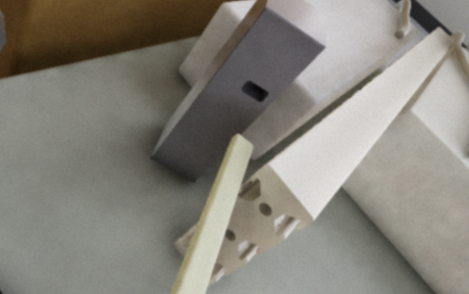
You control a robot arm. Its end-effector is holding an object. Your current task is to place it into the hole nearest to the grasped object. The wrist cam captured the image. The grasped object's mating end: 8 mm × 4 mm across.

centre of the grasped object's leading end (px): x=243, y=140
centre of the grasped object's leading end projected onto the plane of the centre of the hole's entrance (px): x=250, y=104
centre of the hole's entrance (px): x=254, y=91
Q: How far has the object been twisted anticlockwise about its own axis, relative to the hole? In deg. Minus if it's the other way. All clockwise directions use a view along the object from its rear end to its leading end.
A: -7
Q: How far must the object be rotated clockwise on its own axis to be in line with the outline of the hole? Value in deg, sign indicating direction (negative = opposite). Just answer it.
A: -7
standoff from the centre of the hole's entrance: 21.4 mm
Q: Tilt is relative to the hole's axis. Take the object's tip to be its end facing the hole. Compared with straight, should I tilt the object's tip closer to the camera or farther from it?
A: Farther from the camera.
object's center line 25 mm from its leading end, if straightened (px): x=231, y=196
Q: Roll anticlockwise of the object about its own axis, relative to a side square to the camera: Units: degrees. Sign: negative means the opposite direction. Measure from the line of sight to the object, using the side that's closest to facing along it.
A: -26
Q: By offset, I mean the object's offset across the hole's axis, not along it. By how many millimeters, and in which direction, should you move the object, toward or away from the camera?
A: 6.7 mm toward the camera
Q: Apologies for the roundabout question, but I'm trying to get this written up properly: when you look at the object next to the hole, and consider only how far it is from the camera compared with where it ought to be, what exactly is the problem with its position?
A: It's too far from the camera
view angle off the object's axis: 48°
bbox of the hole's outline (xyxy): [239, 79, 270, 102]
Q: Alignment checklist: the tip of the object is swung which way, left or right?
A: right
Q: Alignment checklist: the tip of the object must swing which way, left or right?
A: left
